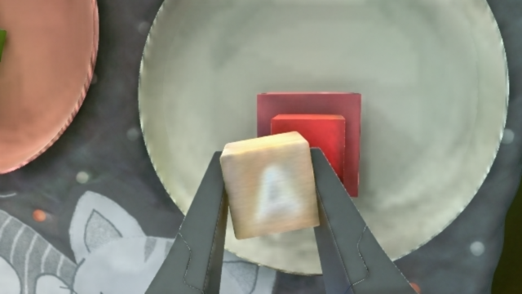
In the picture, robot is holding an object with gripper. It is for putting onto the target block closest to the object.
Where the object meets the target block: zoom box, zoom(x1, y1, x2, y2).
zoom(130, 30, 370, 270)
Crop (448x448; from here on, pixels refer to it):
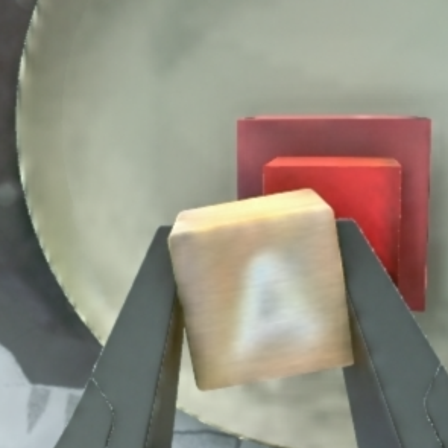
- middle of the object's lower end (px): (256, 265)
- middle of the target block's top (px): (330, 233)
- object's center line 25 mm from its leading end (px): (262, 296)
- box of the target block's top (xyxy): [262, 165, 402, 302]
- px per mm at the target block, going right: 4.6
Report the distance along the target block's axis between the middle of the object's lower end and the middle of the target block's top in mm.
Hard to tell when looking along the axis: roughly 4 to 21 mm. A look from the side would settle it.
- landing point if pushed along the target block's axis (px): (260, 258)
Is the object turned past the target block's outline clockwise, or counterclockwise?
counterclockwise
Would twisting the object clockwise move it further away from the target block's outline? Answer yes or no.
No
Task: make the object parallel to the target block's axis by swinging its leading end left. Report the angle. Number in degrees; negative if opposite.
-10
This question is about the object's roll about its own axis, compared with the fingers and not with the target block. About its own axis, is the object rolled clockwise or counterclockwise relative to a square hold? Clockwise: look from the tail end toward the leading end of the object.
counterclockwise
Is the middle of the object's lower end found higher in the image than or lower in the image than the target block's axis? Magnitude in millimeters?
lower, 6.0 mm
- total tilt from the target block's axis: 10 degrees
